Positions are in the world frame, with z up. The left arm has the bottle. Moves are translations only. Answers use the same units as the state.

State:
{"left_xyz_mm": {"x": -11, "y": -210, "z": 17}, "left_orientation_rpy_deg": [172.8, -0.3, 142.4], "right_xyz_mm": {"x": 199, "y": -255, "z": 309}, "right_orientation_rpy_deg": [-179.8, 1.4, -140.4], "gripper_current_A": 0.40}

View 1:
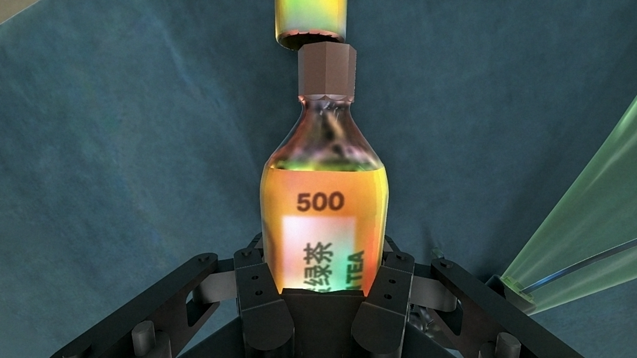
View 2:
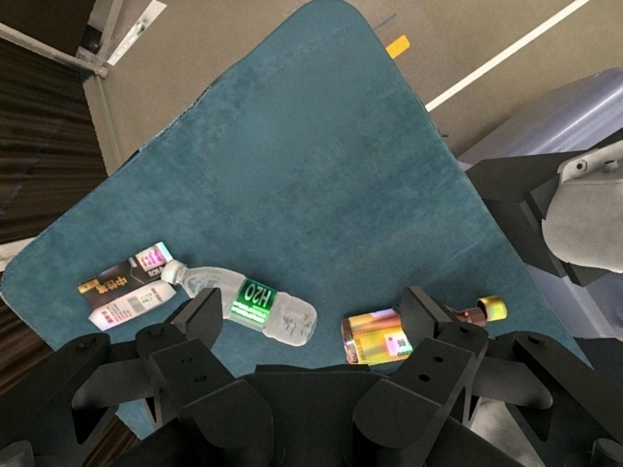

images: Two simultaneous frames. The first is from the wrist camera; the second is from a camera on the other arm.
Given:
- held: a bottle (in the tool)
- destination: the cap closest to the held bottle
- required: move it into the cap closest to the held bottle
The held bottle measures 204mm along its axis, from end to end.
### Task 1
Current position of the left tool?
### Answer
{"x": -11, "y": -210, "z": 17}
